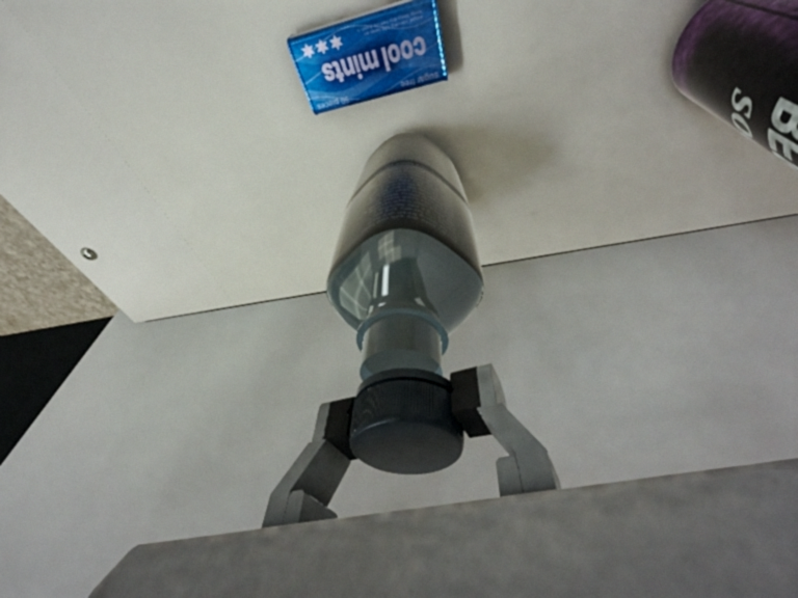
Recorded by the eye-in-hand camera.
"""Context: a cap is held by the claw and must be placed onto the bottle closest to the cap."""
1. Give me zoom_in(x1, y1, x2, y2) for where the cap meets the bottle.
zoom_in(310, 300, 500, 490)
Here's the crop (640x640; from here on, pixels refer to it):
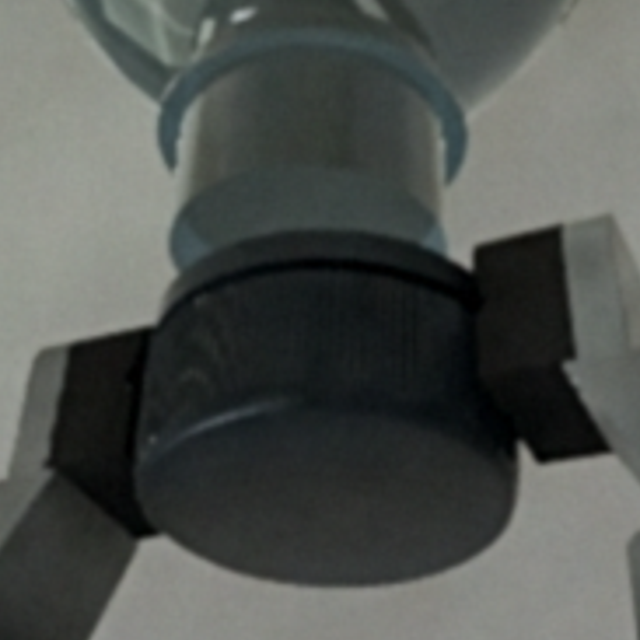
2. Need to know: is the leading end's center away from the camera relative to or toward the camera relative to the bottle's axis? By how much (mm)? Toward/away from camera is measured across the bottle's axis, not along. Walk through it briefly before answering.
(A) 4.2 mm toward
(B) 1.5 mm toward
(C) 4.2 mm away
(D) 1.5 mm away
Leading end at [331, 341], bottle at [307, 253]
Gap along the axis ≈ 12.4 mm
Pushed straight on, it lands at [333, 246]
Its miss has a component of 7.4 px toward the camera
Scale that way ≈ 5.04 px/mm
Offset = 7.4 / 5.04 = 1.5 mm
Answer: B
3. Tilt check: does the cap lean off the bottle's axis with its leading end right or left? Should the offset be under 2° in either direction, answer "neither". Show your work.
Leading end at [331, 341]
10 mm back along its center line: [328, 424]
If it were straight, that would be at [329, 426]
The difference has a component of 1.2 px left
At about 9.69 px/mm, that's 1.2 / 9.69 = 0.1 mm
Its back end leans asin(0.1 / 10) = 1° that way, so its leading end points right
Answer: neither
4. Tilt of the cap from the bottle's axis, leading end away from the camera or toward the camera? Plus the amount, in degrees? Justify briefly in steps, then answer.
If it were straight, the cap would be seen about 59° from end-on
It's seen about 57° from end-on
Its back end leans 59 - 57 = 2° toward the camera, so its leading end points away from the camera
Answer: Away, 2°
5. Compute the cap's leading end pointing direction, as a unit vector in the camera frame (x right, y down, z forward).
[0.05, -0.67, 0.74]
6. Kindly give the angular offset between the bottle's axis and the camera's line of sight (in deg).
55°
